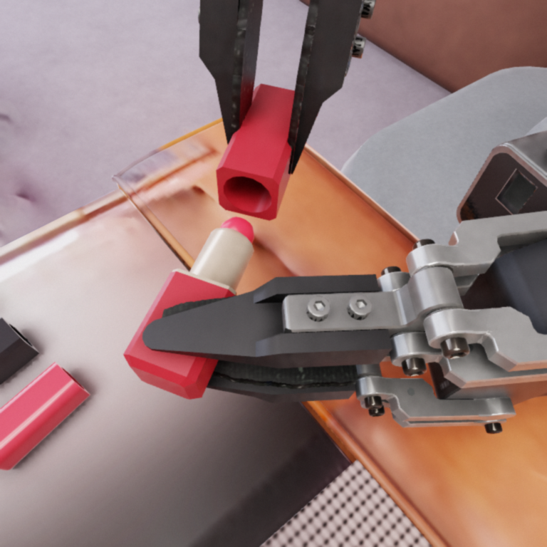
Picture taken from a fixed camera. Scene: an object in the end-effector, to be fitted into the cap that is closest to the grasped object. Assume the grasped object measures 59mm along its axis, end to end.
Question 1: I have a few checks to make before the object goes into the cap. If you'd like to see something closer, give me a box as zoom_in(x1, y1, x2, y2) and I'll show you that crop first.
zoom_in(130, 170, 340, 380)
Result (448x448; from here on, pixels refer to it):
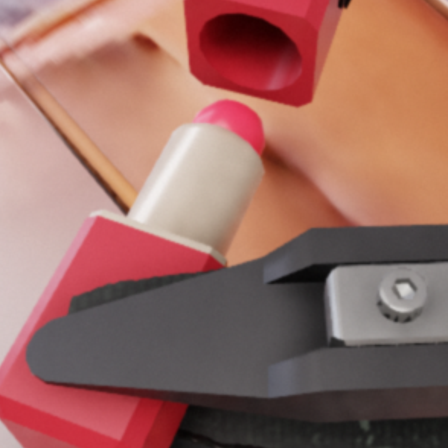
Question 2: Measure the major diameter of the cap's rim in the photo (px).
108 px
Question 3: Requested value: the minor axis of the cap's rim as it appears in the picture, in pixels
69 px
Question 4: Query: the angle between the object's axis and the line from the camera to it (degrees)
55.9 deg
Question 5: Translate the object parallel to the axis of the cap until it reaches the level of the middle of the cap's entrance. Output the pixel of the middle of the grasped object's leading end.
(248, 91)
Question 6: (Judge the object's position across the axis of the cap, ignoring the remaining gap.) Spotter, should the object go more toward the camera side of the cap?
Yes
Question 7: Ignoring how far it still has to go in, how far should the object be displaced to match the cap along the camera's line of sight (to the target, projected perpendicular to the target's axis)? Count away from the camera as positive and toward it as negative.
-9.1 mm
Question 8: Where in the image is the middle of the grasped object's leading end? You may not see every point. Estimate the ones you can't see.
(240, 111)
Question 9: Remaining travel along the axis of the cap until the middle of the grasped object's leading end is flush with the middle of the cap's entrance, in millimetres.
4.3 mm
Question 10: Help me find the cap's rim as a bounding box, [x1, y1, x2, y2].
[199, 12, 302, 90]
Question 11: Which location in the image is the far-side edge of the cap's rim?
(238, 84)
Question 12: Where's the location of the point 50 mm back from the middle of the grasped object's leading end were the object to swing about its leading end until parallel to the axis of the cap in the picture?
(128, 398)
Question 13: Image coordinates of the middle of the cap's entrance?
(250, 53)
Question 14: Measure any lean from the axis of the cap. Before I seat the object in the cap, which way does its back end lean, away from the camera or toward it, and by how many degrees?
Away from the camera, by 1.8 degrees.
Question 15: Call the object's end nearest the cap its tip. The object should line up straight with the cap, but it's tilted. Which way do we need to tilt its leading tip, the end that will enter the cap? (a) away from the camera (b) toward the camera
a
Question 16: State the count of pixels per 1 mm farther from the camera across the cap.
4.2
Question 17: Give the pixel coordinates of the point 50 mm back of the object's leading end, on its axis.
(98, 390)
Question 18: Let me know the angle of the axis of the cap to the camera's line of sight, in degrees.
50.2 deg
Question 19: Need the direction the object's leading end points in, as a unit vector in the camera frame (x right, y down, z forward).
[0.34, -0.80, 0.49]
